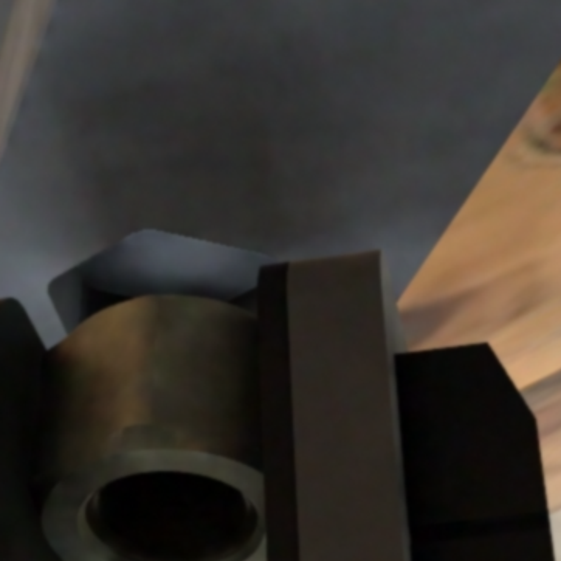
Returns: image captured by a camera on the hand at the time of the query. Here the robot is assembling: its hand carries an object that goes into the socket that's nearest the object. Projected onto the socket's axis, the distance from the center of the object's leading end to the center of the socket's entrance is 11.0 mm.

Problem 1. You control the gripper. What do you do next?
Swing the object's back end 4 degrees away from the camera, pivoting on its leading end. Shift the object 8.4 mm away from the camera. Then slide it straight in.
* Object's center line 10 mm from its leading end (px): x=171, y=512
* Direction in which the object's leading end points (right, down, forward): [0.03, -0.76, 0.64]
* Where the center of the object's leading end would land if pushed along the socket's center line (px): x=184, y=233
